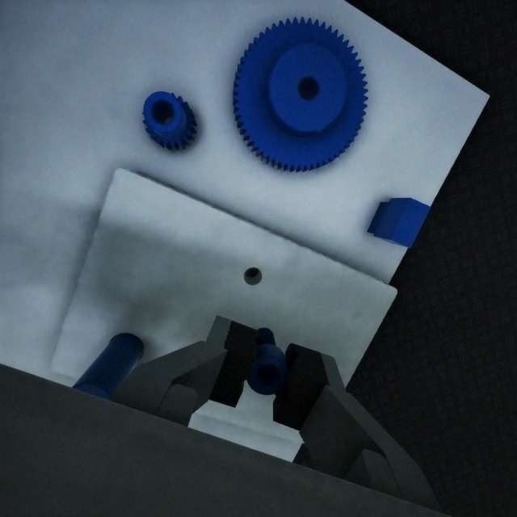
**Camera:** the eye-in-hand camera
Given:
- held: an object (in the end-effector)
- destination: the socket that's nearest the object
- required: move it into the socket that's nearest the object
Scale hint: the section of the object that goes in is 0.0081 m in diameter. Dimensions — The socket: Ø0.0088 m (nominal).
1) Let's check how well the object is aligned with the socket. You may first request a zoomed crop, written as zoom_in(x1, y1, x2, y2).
zoom_in(190, 240, 380, 430)
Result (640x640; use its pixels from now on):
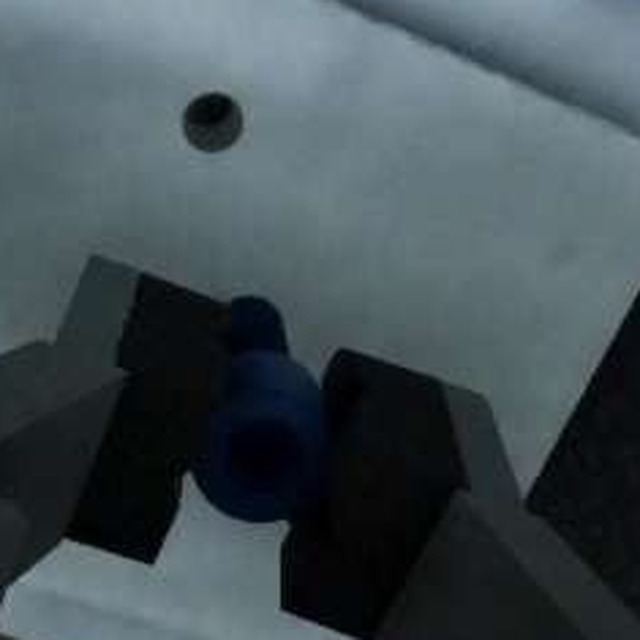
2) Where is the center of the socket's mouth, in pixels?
(213, 123)
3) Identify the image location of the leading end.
(248, 326)
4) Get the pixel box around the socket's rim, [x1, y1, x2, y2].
[182, 94, 242, 151]
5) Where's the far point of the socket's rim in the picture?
(220, 151)
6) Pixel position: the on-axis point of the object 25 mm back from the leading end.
(260, 440)
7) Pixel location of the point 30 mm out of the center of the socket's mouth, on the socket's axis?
(235, 195)
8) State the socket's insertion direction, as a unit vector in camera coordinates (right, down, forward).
[-0.11, -0.21, 0.97]
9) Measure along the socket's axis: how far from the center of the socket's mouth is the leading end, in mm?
31 mm
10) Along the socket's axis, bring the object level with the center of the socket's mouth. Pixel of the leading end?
(223, 225)
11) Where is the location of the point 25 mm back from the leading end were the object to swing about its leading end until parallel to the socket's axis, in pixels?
(282, 464)
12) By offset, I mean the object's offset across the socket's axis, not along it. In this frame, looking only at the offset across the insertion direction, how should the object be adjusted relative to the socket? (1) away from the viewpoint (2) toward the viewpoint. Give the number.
2
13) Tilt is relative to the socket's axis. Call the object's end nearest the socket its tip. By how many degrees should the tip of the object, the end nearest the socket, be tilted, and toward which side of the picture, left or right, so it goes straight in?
3° to the left
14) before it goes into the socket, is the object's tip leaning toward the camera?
no
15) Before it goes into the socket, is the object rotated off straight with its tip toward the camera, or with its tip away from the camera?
It's rotated with its tip away from the camera.
